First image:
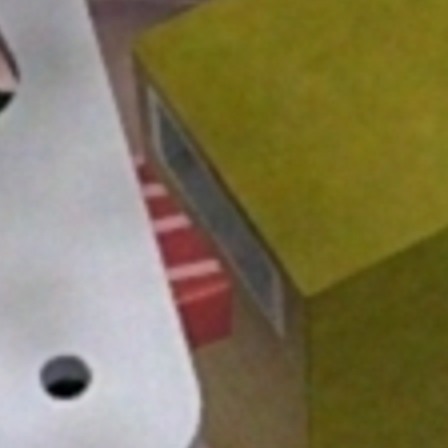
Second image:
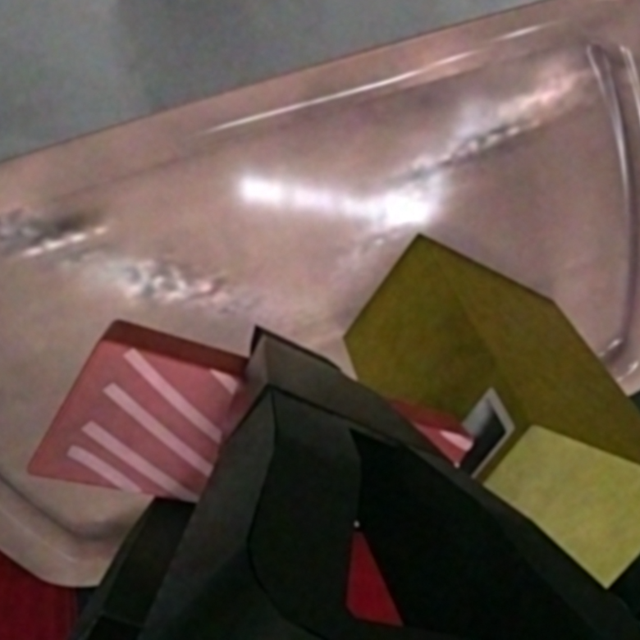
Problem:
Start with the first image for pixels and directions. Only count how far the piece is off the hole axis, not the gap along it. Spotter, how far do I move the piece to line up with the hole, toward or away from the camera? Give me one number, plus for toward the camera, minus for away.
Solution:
-4.4 mm
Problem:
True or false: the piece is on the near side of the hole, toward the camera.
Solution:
True
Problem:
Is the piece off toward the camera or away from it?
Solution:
toward
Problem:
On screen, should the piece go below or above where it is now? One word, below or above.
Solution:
above
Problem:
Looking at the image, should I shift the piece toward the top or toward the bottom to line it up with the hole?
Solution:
Shift it toward the top of the image.
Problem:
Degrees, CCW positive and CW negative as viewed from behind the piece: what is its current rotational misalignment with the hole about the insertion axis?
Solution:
9°
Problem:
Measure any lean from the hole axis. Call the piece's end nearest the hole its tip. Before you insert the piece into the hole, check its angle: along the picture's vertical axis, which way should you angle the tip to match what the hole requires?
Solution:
Up
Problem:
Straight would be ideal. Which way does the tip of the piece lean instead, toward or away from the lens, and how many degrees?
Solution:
Away from the lens, 6°
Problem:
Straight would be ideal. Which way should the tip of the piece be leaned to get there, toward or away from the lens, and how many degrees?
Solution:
Toward the lens, 6°
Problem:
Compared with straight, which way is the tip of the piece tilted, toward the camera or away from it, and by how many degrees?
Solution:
Away from the camera, 6°
